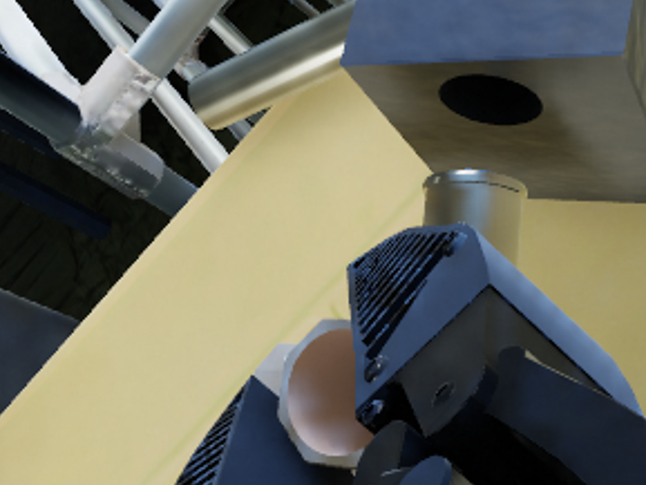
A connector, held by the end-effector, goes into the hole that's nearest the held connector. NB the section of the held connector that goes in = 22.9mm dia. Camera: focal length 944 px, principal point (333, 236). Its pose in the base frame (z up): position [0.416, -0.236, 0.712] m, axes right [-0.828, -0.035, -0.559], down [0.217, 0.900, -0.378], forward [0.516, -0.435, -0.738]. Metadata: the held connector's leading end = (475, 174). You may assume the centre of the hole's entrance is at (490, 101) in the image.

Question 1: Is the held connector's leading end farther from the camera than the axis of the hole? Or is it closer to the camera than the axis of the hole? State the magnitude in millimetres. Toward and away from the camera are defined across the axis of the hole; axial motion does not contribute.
0.7 mm closer

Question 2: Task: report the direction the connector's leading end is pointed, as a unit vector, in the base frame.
[-0.20, -0.97, 0.15]
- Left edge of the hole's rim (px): (438, 91)

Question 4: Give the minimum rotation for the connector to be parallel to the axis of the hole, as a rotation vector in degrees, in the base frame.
[8, -2, -3]
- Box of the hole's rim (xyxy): [438, 74, 542, 125]

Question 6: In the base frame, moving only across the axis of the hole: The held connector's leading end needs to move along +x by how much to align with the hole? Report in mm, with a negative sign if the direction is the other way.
0.5
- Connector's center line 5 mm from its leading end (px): (473, 195)
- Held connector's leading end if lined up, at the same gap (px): (474, 175)
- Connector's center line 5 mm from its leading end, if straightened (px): (471, 194)

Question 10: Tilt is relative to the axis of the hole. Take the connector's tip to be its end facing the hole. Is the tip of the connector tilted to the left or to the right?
The tip is tilted to the left.

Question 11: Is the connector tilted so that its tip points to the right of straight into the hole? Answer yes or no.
no

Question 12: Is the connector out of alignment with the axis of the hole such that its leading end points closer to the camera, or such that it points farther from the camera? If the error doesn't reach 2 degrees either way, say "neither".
Closer

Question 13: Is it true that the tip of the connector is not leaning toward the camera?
No
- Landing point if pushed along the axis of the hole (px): (491, 100)
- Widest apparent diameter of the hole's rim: 105 px
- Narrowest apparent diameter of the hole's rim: 48 px
